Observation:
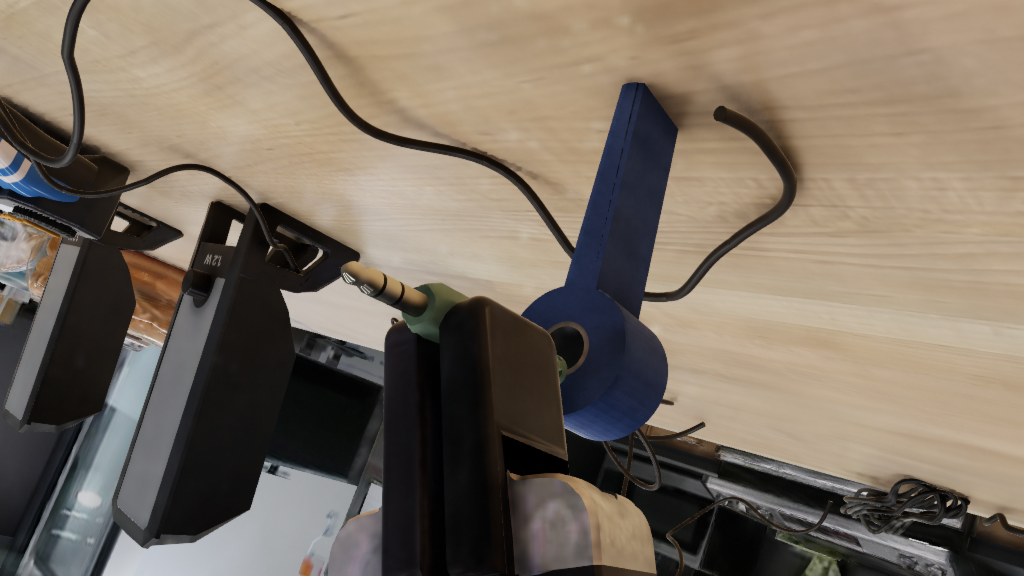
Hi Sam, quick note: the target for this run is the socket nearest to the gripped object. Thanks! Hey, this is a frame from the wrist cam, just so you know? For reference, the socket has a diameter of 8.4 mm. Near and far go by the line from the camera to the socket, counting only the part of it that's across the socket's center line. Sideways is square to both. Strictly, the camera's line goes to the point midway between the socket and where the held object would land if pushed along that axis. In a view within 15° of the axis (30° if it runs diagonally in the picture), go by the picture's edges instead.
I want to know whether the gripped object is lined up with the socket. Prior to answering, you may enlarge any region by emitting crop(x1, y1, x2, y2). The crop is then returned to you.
crop(490, 330, 650, 490)
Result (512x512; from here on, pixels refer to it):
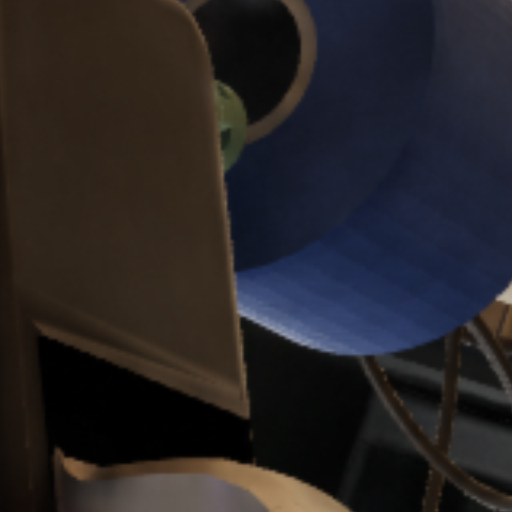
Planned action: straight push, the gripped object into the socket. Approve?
Not yet. Tilt the gripped object's tail end 3 degrees up in the image, pivoting on its leading end. Move the gripped object 4.3 mm up in the image and 3.0 mm away from the camera. Then guide it straight in.
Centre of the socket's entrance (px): (233, 59)
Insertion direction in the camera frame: [0.53, 0.37, 0.77]
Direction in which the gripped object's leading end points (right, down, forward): [0.55, 0.33, 0.77]
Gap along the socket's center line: 3.2 mm
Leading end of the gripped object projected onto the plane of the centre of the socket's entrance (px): (230, 149)
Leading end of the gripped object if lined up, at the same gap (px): (205, 41)
